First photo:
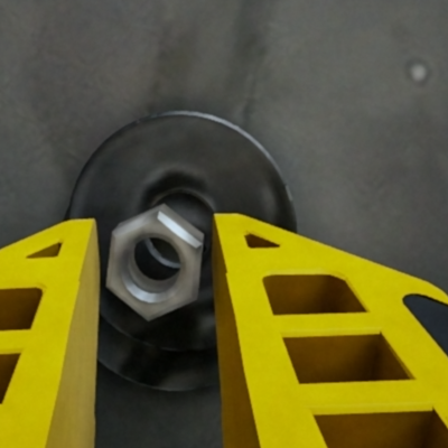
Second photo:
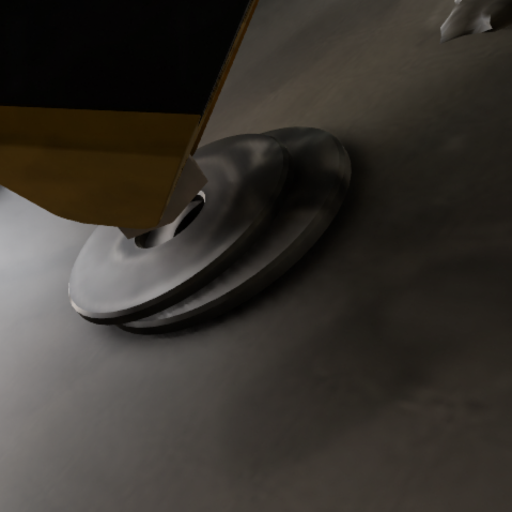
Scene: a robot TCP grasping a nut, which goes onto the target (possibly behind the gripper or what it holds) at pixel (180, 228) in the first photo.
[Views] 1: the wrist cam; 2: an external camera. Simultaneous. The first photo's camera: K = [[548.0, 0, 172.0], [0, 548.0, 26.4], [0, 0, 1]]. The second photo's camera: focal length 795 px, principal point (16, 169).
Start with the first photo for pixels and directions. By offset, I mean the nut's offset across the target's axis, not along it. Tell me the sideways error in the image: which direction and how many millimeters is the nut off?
Left, 3.5 mm
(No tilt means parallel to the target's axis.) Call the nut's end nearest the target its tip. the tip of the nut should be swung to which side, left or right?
left
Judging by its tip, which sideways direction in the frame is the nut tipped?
Right
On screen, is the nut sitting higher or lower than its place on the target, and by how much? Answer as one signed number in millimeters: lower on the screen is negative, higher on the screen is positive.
-3.3 mm
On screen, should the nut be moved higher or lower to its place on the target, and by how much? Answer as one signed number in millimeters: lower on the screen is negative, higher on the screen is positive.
+3.3 mm
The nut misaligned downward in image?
Yes
